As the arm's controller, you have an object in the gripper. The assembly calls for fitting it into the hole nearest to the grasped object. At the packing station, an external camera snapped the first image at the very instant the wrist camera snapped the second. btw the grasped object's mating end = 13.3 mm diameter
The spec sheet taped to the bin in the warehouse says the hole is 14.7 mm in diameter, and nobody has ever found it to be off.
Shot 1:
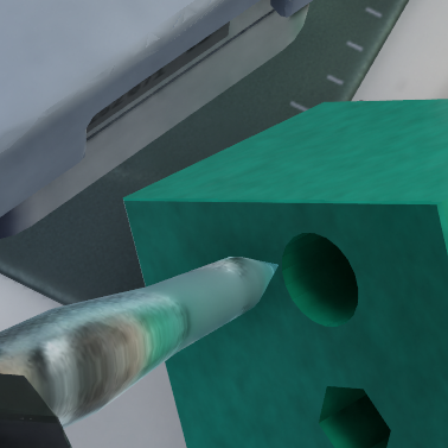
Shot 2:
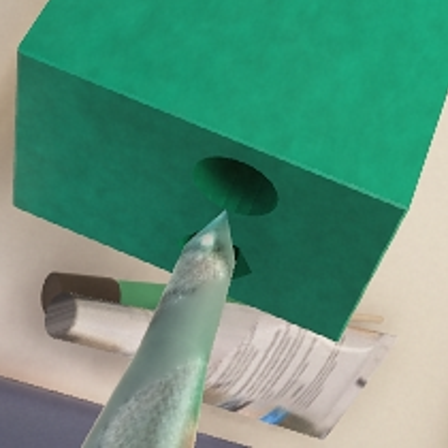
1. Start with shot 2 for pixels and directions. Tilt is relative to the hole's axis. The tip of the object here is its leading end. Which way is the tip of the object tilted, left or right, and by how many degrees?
Left, 4 degrees
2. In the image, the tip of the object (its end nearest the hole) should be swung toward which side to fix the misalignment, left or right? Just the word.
right
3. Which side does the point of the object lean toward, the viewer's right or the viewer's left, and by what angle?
The viewer's left, 4°
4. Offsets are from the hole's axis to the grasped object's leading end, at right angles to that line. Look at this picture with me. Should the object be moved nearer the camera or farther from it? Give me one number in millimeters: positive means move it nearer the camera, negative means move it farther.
-5.4 mm
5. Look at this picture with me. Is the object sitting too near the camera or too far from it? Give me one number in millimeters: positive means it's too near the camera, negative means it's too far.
+5.4 mm
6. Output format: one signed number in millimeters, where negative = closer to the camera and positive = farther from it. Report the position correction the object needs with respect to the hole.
5.4
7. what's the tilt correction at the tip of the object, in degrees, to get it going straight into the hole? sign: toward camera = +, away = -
+4°
